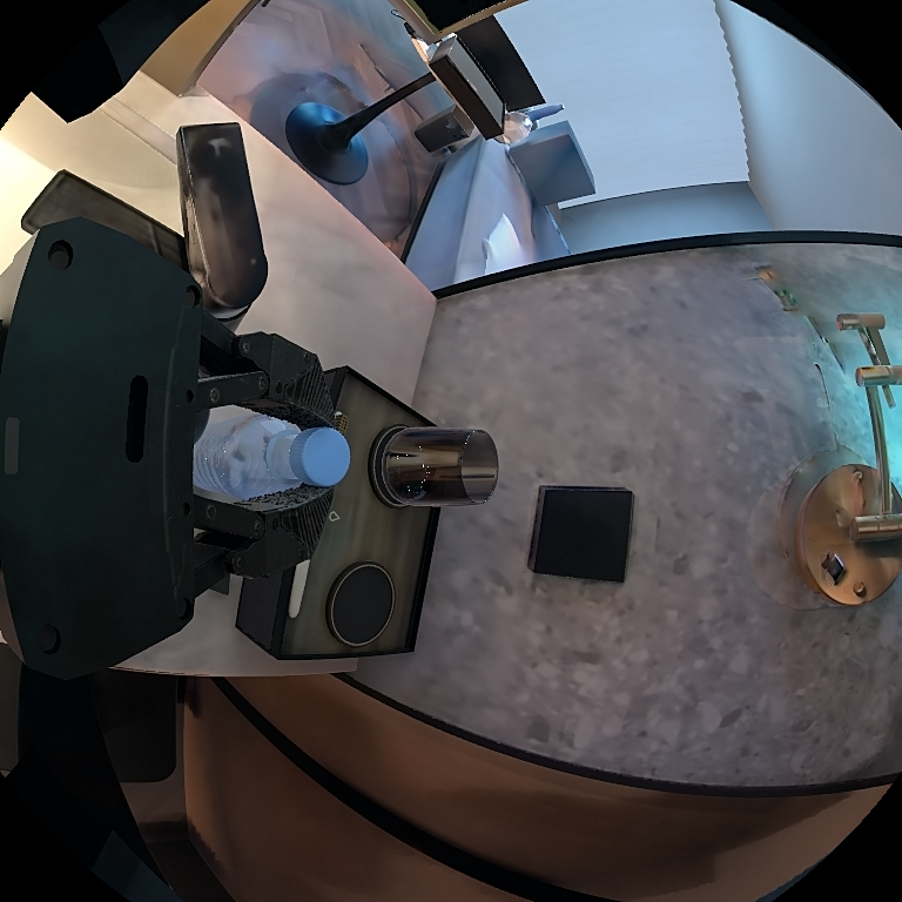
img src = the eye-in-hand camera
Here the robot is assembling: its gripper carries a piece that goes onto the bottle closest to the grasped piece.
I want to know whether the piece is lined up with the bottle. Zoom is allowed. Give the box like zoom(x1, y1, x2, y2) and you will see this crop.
zoom(250, 400, 370, 520)
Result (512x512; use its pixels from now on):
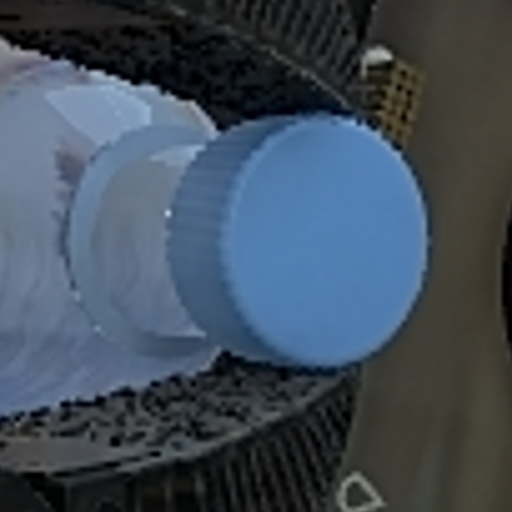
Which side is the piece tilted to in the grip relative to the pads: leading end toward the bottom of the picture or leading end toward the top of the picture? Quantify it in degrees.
Down, 0.4 deg
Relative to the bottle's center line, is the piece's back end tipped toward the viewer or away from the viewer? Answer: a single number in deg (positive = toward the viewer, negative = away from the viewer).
+3.4
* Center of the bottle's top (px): (208, 241)
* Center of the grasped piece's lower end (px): (271, 240)
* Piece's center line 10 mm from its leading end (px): (314, 241)
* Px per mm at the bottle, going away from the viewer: 6.3
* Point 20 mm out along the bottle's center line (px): (295, 240)
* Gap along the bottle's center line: 15.2 mm
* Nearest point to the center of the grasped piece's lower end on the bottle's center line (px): (273, 240)
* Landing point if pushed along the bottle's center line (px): (207, 241)
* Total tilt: 3.5 deg
